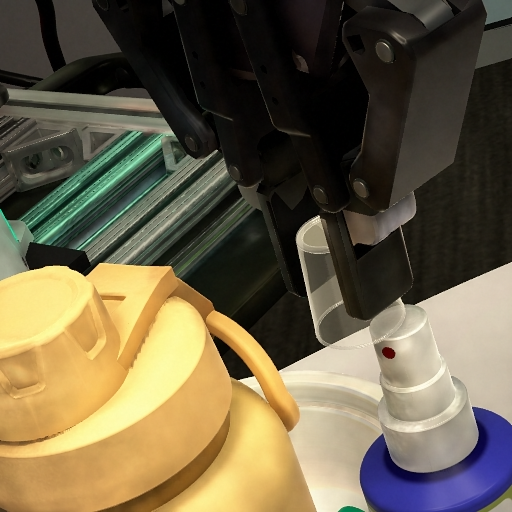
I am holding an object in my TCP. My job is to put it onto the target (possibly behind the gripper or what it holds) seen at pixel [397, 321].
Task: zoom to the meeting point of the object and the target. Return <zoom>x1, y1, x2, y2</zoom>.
<zoom>280, 200, 500, 420</zoom>
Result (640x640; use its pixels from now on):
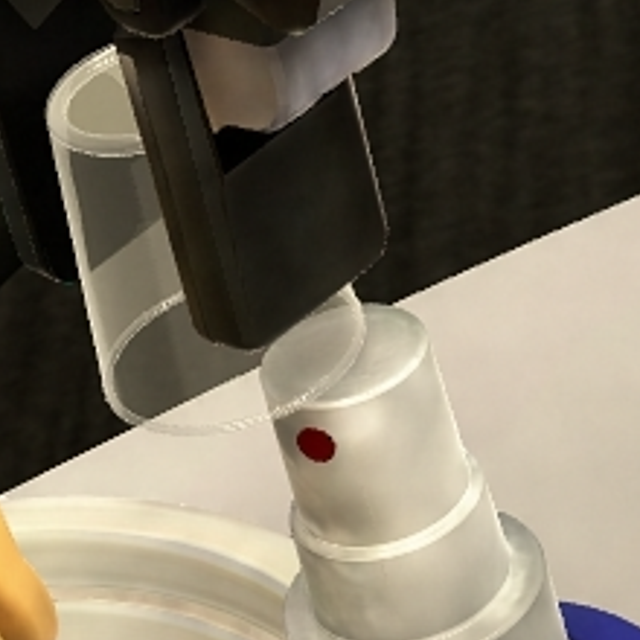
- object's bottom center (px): (234, 354)
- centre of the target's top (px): (342, 352)
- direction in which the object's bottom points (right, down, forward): [0.29, 0.82, 0.49]
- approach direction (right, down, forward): [0.29, 0.82, 0.49]
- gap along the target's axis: 1 mm
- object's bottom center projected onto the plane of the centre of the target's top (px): (237, 365)
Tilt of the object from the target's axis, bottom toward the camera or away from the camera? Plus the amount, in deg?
away, 0.1 degrees
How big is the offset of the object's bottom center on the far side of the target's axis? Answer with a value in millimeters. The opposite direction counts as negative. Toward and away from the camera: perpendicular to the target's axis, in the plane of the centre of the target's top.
+3
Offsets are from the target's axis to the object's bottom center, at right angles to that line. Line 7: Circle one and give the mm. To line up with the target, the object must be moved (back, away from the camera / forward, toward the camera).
Forward, toward the camera, 3 mm
